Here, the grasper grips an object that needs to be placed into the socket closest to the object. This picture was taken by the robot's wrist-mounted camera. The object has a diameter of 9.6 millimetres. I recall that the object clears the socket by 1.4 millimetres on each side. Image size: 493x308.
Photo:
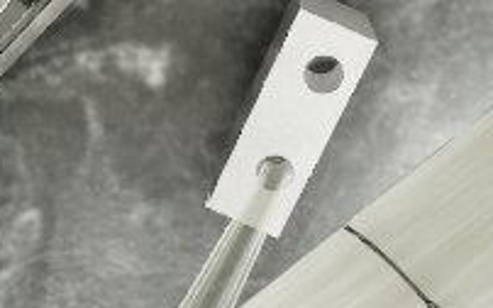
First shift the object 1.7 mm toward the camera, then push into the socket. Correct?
No. That move goes the wrong way. Swing the object's rear end 7° right and 4° away from the camera, pivoting on its leading end. Shift the object 1.7 mm away from the camera. Then push it straight in.
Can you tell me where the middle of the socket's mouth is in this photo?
(274, 173)
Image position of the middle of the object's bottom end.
(277, 174)
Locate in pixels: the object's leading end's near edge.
(278, 159)
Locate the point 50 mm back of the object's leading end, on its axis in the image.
(249, 226)
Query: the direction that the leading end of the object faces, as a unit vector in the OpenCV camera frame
[0.29, -0.21, 0.93]
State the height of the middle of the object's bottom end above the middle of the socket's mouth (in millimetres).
5.6 mm
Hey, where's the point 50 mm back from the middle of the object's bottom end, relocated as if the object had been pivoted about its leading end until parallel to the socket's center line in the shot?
(274, 241)
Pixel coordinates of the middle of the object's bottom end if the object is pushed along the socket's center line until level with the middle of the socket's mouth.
(277, 168)
